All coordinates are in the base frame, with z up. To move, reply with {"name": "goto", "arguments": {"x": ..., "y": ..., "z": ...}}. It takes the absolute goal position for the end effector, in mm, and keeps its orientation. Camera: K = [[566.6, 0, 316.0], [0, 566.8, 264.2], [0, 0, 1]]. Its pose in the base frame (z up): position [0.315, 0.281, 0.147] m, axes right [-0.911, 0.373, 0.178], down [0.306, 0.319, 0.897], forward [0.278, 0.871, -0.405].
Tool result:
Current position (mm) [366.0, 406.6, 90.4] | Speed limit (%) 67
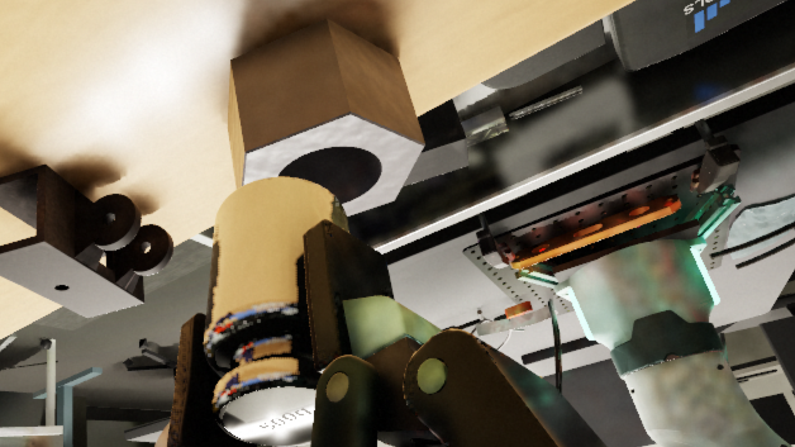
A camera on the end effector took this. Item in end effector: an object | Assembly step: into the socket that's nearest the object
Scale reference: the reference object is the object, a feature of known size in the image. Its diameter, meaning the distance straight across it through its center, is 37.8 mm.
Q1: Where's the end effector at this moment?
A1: [366.0, 406.6, 90.4]
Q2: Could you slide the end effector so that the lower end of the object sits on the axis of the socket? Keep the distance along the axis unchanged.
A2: {"name": "goto", "arguments": {"x": 357.9, "y": 439.3, "z": 90.4}}
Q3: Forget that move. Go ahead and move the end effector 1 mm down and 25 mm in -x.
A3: {"name": "goto", "arguments": {"x": 341.0, "y": 406.6, "z": 89.4}}
